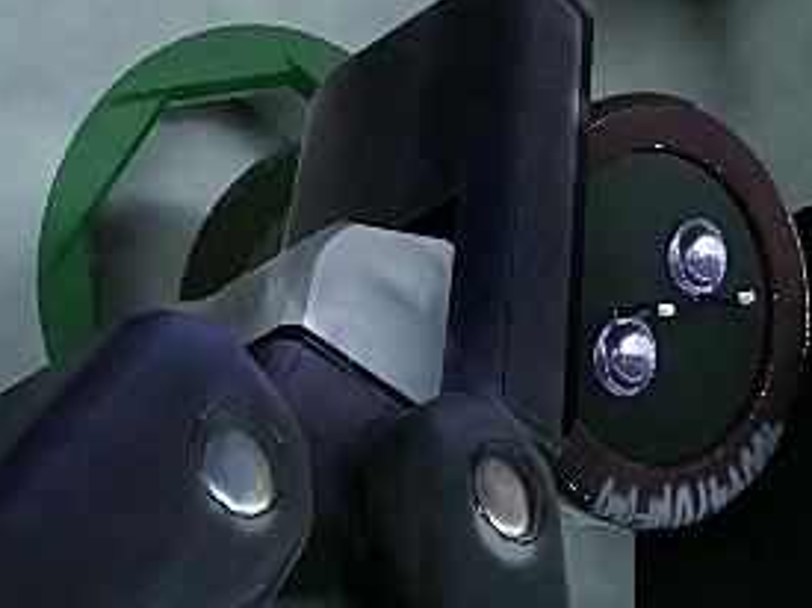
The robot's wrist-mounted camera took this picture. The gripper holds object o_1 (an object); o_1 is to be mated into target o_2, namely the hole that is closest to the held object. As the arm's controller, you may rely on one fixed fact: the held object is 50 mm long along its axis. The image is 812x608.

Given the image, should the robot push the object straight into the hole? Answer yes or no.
No. Swing the object's rear end 2 deg toward the top of the picture, pivoting on its leading end. Shift the object 5 mm toward the top of the picture and 2 mm toward the viewer. Then slide it straight in.
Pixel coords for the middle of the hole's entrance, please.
[264, 263]
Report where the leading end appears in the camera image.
[324, 312]
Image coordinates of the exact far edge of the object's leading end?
[463, 295]
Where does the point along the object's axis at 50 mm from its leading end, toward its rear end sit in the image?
[703, 303]
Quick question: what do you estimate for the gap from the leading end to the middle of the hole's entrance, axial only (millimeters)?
6 mm
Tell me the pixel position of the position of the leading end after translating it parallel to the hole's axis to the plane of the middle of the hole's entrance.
[286, 316]
